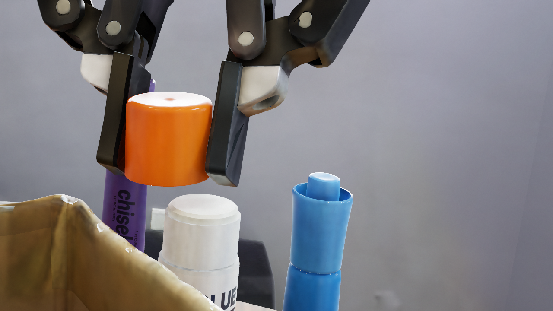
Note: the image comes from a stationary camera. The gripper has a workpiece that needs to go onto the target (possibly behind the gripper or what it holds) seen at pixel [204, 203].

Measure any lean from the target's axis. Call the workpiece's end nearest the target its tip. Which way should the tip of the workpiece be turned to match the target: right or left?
Left
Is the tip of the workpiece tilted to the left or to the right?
The tip is tilted to the right.
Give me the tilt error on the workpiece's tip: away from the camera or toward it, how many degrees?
Toward the camera, 2°
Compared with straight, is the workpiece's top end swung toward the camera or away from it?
The top end is swung away from the camera.
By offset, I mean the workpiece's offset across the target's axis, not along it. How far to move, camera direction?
2 mm toward the camera.
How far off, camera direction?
2 mm too far from the camera.
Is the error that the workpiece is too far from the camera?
Yes
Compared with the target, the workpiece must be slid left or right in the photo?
Right
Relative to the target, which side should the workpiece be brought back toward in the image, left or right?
Right
